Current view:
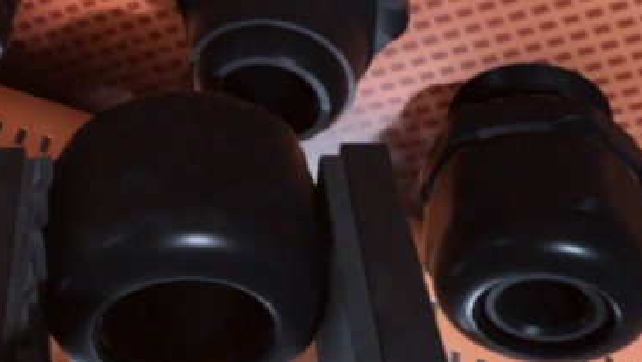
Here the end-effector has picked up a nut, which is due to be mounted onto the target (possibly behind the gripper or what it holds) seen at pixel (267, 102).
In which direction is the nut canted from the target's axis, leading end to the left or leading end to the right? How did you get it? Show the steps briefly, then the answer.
Leading end at [181, 180]
20 mm back along its center line: [185, 294]
If it were straight, that would be at [153, 296]
The difference has a component of 30.8 px to the right
At about 7.39 px/mm, that's 30.8 / 7.39 = 4.2 mm
Its tail end leans asin(4.2 / 20) = 12° that way, so its leading end points to the left
So: Left

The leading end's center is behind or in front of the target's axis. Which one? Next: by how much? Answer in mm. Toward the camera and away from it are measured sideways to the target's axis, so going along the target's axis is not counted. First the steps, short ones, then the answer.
Leading end at [181, 180], target at [267, 102]
Gap along the axis ≈ 15.8 mm
Pushed straight on, it lands at [199, 103]
Its miss has a component of 14.9 px away from the viewer
Scale that way ≈ 4.25 px/mm
Offset = 14.9 / 4.25 = 3.5 mm
So: Behind, 3.5 mm

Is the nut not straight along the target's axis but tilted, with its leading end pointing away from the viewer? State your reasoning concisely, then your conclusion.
If it were straight, the nut would be seen about 52° from end-on
It's seen about 49° from end-on
Its tail end leans 52 - 49 = 3° toward the viewer, so its leading end points away from the viewer
So: Yes

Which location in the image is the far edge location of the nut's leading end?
[168, 260]

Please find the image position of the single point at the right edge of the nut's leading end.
[306, 187]
